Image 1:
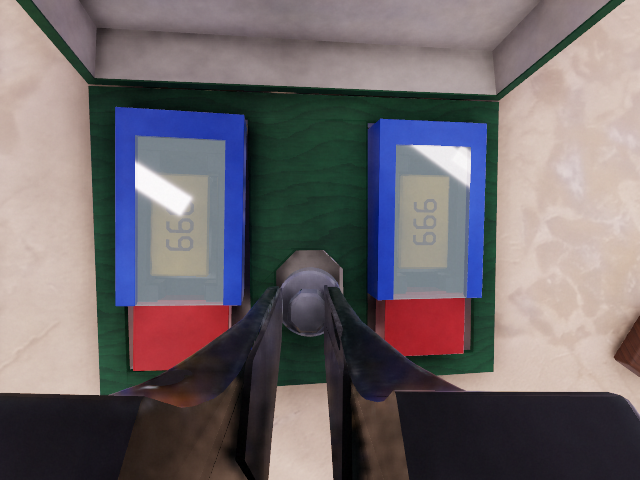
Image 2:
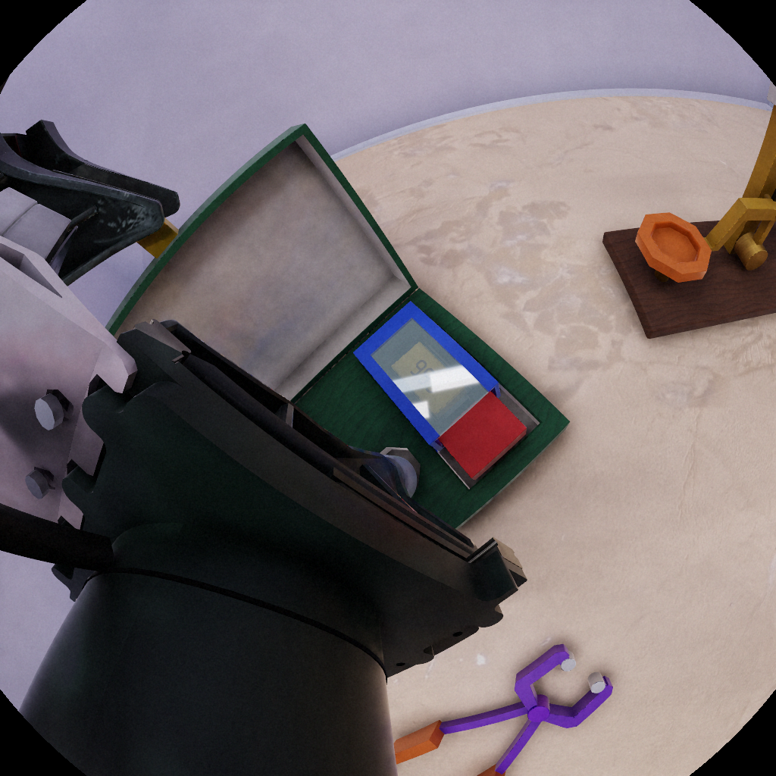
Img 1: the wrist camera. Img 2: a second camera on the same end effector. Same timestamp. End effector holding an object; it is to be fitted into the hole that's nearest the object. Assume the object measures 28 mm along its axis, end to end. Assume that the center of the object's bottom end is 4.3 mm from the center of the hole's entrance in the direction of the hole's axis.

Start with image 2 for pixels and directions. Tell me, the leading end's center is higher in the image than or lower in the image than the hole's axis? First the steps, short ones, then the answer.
Leading end at (394, 480), hole at (392, 473)
Gap along the axis ≈ 4.3 mm
Pushed straight in, it lands at (397, 481)
Its miss has a component of 6.2 px down in the image
Scale that way ≈ 1.85 px/mm
Offset = 6.2 / 1.85 = 3.4 mm
Answer: lower
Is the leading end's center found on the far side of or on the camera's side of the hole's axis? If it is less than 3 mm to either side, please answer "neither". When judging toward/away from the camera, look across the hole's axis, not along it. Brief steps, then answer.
Leading end at (394, 480), hole at (392, 473)
Gap along the axis ≈ 4.3 mm
Pushed straight in, it lands at (397, 481)
Its miss has a component of 6.5 px towards the camera
Scale that way ≈ 1.74 px/mm
Offset = 6.5 / 1.74 = 3.7 mm
Answer: camera's side
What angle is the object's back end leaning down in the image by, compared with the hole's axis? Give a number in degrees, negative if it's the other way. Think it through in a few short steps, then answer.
Leading end at (394, 480)
10 mm back along its center line: (385, 480)
If it were straight, that would be at (387, 479)
The difference has a component of 2.3 px down in the image
At about 2.0 px/mm, that's 2.3 / 2.0 = 1.2 mm
Its back end leans asin(1.2 / 10) = 7° that way, so its leading end points up in the image
Answer: 7
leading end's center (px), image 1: (310, 297)
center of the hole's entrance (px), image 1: (310, 284)
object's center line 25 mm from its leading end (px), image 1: (308, 311)
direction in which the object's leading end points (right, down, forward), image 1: [0.00, -0.05, 1.00]
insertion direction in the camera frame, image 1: [-0.14, -0.06, 0.99]
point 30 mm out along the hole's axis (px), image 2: (369, 467)
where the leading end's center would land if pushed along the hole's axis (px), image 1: (309, 295)
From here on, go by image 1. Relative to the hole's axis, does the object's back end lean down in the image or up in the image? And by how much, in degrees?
0°
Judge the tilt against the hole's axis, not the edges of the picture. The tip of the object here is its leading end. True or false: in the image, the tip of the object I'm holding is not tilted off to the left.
True
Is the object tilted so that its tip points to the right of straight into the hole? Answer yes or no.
yes
